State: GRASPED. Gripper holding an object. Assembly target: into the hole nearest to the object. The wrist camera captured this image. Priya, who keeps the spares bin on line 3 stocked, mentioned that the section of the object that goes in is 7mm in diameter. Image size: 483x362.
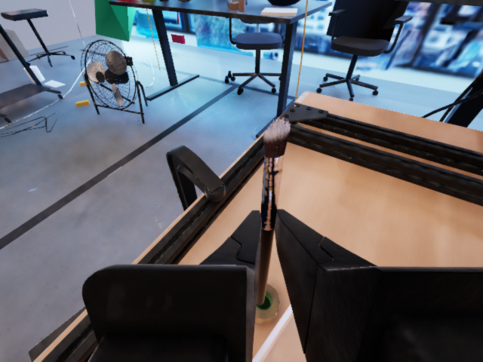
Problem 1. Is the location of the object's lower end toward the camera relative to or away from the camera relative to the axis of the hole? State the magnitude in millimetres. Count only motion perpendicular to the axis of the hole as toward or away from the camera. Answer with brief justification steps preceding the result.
Lower end at x=259, y=301, hole at x=263, y=300
Gap along the axis ≈ 1.8 mm
Pushed straight in, it lands at x=259, y=302
Its miss has a component of 2.9 px toward the camera
Scale that way ≈ 1.45 px/mm
Offset = 2.9 / 1.45 = 2.0 mm
So: 2.0 mm toward
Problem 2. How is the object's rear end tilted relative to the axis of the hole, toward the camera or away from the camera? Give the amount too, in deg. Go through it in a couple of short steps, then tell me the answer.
Lower end at x=259, y=301
50 mm back along its center line: x=263, y=263
If it were straight, that would be at x=263, y=275
The difference has a component of 12.1 px away from the camera
At about 1.67 px/mm, that's 12.1 / 1.67 = 7.2 mm
Its rear end leans asin(7.2 / 50) = 8° that way, so its lower end points toward the camera
So: 8° away
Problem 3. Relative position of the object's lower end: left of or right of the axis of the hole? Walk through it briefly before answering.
Lower end at x=259, y=301, hole at x=263, y=300
Gap along the axis ≈ 1.8 mm
Pushed straight in, it lands at x=259, y=302
Its miss has a component of 3.5 px left
Scale that way ≈ 1.36 px/mm
Offset = 3.5 / 1.36 = 2.6 mm
So: Left
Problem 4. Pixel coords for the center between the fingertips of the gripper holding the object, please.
x=267, y=220
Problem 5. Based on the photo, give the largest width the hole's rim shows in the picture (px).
18
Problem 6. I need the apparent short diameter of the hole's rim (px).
16
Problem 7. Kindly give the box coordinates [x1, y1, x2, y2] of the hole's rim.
[255, 291, 271, 309]
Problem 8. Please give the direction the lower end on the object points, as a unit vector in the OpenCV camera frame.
[0.00, 0.80, 0.61]
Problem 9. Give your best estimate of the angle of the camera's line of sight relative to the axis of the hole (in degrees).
16
